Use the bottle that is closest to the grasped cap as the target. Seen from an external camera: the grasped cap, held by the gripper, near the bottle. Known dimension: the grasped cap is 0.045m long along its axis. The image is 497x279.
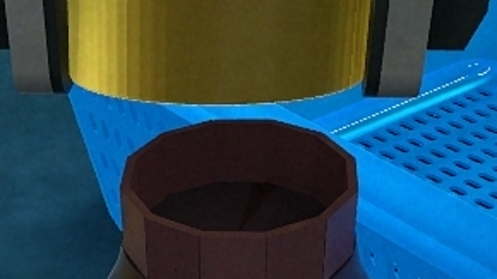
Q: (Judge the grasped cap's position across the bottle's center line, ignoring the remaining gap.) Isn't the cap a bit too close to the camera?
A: No
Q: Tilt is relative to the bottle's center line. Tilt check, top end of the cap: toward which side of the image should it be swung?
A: Left
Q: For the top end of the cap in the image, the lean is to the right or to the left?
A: right
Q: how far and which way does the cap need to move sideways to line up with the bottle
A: 3.3 mm right
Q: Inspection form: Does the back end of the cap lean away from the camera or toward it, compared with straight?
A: The back end leans 13.9° away from the camera.
